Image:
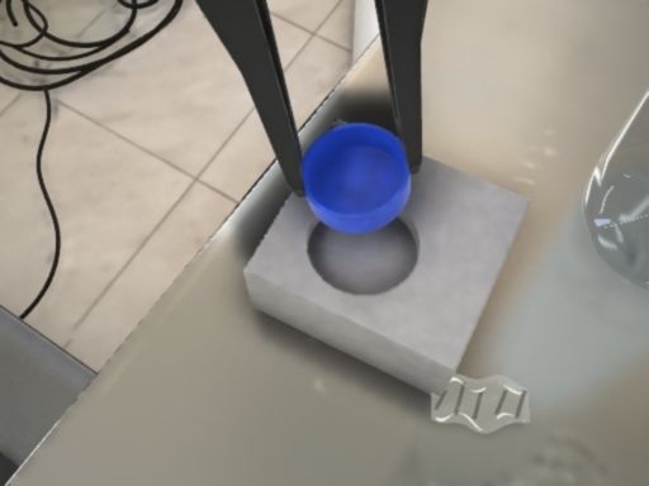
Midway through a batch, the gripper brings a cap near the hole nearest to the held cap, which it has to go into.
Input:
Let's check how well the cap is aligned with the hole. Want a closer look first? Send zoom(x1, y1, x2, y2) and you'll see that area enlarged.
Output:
zoom(220, 80, 520, 380)
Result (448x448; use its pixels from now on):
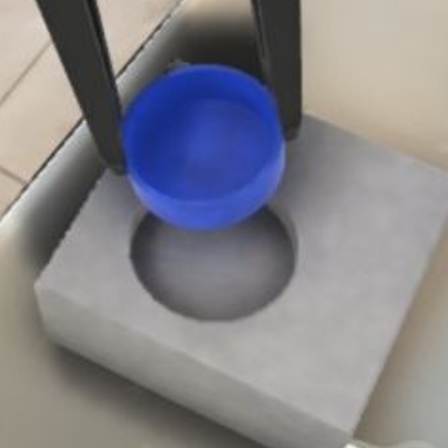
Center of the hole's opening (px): (213, 243)
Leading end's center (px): (207, 162)
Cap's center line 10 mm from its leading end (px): (201, 136)
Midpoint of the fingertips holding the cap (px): (204, 153)
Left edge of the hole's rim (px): (129, 234)
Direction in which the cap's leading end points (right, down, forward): [0.15, 0.41, 0.90]
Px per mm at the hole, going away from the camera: 4.7
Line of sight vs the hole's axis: 26°
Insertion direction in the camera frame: [0.00, 0.43, 0.90]
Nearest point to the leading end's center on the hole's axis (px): (215, 225)
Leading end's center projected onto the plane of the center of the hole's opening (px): (205, 182)
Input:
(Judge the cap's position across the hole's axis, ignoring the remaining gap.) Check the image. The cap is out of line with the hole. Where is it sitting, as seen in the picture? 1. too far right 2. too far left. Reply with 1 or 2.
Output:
2
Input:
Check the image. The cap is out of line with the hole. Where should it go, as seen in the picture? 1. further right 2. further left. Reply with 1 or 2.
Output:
1
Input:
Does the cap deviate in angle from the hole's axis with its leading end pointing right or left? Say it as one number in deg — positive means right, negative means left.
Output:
9
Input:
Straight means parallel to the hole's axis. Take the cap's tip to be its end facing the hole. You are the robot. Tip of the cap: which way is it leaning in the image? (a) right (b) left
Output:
a
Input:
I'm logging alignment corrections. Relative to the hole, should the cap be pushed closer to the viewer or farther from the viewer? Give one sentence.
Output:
It should be pushed closer to the viewer.
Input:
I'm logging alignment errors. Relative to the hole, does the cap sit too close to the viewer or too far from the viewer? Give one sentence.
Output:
It sits too far from the viewer.
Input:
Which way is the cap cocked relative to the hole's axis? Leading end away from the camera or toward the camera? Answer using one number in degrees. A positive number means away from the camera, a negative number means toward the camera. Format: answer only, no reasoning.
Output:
2
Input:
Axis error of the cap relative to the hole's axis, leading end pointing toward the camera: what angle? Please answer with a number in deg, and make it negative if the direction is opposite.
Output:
-2
